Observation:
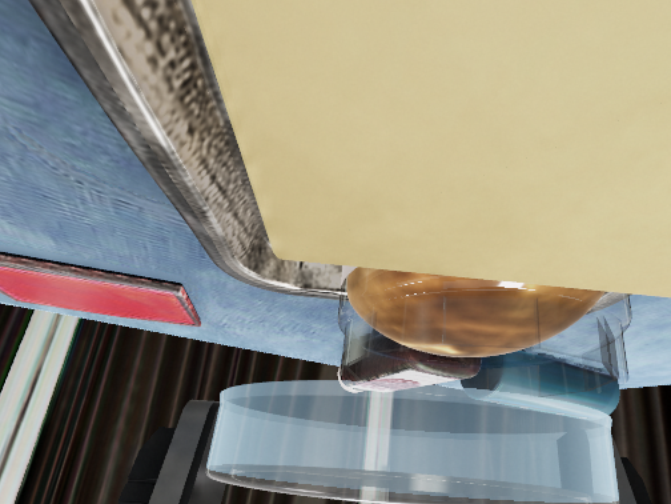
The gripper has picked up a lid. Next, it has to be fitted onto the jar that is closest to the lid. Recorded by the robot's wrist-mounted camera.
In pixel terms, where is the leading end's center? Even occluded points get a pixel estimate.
(409, 417)
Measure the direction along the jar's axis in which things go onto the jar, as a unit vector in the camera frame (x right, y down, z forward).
[0.06, -0.95, 0.32]
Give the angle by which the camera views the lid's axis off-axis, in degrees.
84°
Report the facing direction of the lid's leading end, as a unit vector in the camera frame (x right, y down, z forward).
[0.07, -0.94, 0.34]
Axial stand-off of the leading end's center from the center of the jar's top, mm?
14 mm
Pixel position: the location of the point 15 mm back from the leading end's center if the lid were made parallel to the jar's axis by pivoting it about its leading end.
(405, 485)
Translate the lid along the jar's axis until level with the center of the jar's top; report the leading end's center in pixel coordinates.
(411, 360)
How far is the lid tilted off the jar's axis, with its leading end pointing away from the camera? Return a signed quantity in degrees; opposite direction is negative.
1
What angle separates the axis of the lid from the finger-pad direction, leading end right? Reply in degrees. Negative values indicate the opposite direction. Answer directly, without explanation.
1
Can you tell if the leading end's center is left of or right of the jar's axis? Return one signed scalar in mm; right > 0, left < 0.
-16
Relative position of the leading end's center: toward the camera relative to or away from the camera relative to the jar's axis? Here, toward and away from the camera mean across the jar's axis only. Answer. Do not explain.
toward
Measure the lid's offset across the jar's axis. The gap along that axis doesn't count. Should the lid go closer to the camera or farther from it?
Farther
